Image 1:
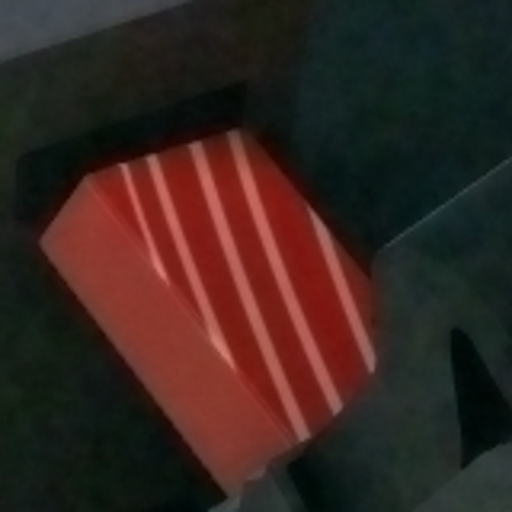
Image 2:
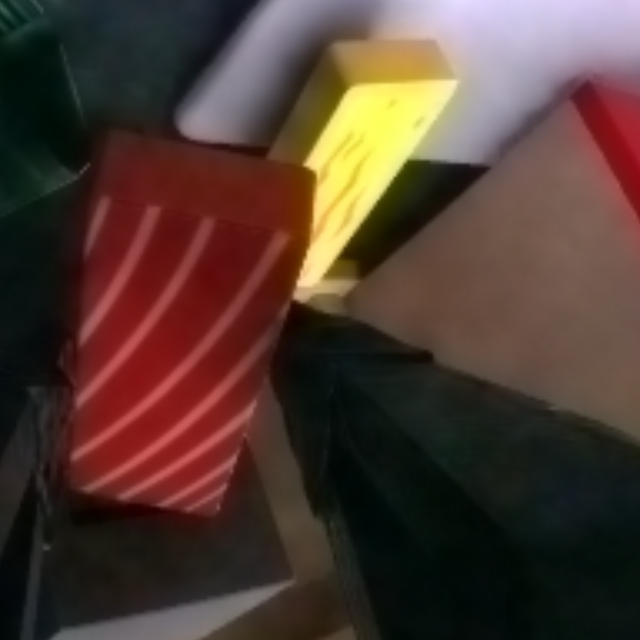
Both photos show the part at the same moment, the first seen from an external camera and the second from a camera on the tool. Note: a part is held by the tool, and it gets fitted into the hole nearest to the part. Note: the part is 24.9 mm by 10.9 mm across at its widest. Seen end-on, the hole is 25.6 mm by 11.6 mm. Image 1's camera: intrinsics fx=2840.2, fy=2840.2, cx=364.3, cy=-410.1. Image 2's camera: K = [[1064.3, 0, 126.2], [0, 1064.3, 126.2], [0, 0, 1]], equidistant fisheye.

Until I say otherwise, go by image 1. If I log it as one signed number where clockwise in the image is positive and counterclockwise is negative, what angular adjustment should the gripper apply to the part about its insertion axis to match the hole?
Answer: -27°
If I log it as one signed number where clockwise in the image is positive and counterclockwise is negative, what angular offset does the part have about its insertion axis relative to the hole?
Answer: 27°
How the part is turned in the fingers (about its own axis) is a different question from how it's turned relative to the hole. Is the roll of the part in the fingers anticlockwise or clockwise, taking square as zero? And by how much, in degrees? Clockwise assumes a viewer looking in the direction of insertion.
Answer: clockwise, 13 degrees
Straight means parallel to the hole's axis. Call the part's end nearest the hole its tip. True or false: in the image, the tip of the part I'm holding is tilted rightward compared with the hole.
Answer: False
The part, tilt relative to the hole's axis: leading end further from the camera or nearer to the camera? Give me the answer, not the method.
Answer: nearer
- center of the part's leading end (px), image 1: [142, 180]
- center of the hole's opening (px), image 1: [131, 150]
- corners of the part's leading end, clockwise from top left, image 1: [82, 170], [246, 122], [196, 190], [32, 243]
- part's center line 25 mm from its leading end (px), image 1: [290, 371]
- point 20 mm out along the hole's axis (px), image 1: [212, 306]
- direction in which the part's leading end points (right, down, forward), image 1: [-0.61, -0.66, 0.44]
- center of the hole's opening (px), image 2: [136, 484]
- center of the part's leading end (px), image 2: [146, 476]
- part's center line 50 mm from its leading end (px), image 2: [181, 310]
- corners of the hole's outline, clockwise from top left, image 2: [56, 463], [193, 443], [212, 503], [73, 527]
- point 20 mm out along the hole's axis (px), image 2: [178, 439]
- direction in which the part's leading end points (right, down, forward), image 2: [-0.07, 0.69, 0.72]
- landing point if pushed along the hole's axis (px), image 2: [138, 484]
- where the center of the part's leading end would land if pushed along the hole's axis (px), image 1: [127, 152]
